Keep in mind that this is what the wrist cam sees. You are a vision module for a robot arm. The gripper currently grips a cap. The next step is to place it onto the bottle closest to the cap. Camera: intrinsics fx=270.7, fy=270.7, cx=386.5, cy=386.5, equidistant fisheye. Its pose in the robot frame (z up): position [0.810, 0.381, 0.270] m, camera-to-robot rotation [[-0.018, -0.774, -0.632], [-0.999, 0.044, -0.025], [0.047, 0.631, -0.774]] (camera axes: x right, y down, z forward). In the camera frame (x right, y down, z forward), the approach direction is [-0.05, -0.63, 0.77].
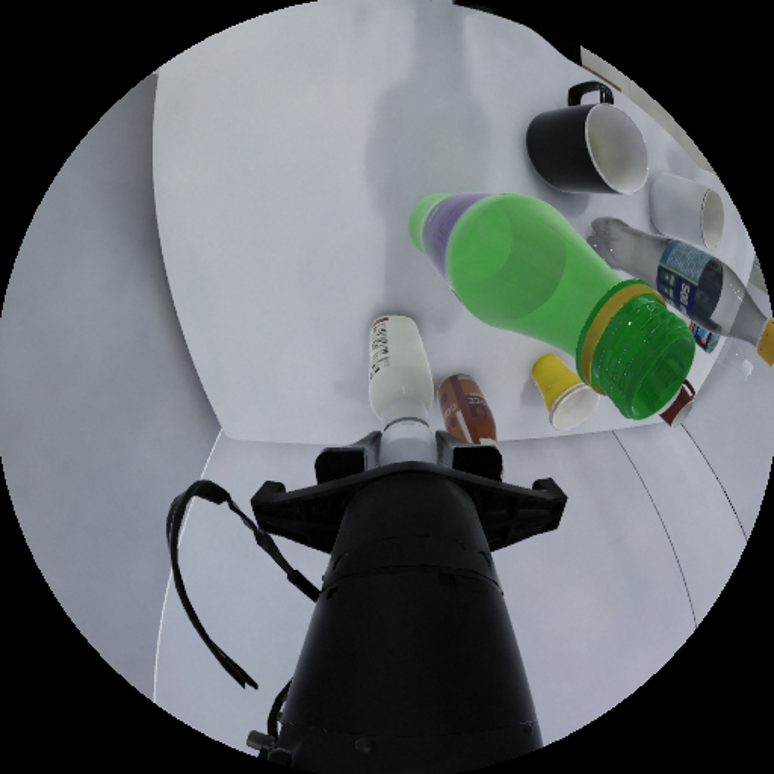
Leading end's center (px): (408, 444)
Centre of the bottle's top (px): (406, 433)
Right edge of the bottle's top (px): (430, 430)
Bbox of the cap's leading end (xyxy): [380, 420, 436, 465]
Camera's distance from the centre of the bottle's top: 19.1 cm
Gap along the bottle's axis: 7.1 mm
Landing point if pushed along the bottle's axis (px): (407, 436)
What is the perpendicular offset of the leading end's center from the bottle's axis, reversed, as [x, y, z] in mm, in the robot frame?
[3.7, 0.6, 0.0]
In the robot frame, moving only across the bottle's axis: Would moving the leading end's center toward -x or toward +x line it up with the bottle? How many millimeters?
+x, 3.7 mm
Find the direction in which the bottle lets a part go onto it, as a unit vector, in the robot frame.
[0.00, 0.00, -1.00]
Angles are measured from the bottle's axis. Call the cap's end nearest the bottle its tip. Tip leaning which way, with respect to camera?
Away from the camera.
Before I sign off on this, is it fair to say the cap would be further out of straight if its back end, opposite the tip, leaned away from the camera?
No
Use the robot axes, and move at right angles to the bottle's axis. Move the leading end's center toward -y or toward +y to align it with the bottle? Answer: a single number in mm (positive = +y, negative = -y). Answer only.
0.6
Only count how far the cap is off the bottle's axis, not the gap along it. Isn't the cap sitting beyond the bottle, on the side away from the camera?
Yes
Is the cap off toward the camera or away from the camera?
away from the camera
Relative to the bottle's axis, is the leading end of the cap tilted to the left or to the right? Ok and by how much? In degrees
Right, 4°
